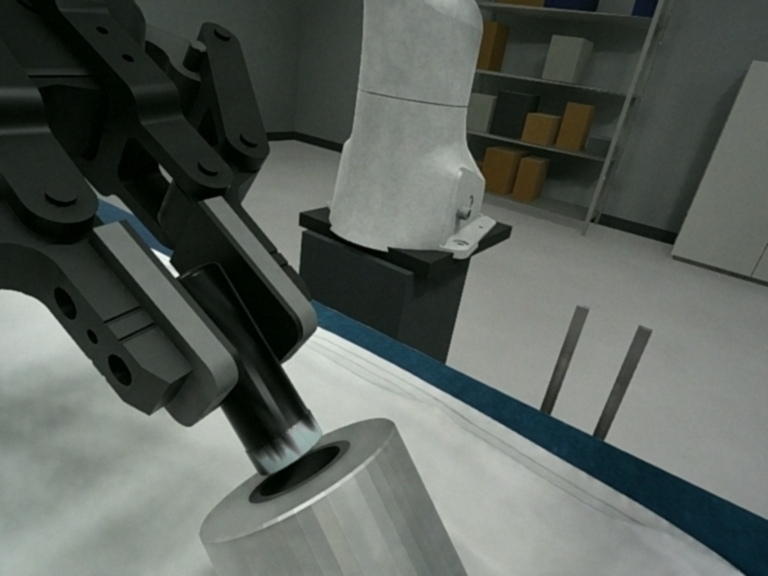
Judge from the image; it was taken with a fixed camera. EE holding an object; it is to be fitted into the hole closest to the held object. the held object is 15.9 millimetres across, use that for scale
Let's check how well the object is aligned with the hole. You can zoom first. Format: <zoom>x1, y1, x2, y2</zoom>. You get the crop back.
<zoom>50, 160, 460, 570</zoom>
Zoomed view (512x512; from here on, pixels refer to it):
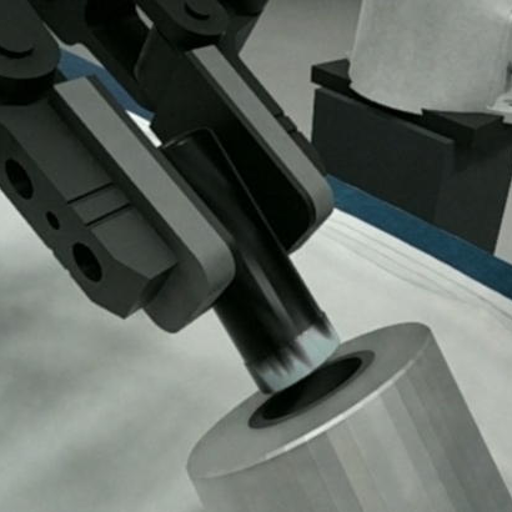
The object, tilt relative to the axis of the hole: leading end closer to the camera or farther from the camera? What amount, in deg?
3 degrees farther
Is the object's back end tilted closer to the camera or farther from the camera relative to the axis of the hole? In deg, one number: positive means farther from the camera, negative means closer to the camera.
-3
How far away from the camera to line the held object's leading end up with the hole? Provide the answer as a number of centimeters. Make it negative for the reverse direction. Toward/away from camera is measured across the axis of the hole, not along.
-0.05
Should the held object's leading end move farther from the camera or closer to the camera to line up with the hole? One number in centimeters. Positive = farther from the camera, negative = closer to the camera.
-0.05
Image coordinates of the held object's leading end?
(301, 365)
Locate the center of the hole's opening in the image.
(312, 386)
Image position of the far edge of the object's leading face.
(296, 355)
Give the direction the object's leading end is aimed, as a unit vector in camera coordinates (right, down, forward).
[0.49, 0.87, 0.06]
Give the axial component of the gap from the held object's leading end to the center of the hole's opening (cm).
0.41
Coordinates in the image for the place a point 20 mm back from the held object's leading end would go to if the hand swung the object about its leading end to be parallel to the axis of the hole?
(252, 262)
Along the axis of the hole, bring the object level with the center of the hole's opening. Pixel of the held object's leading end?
(311, 386)
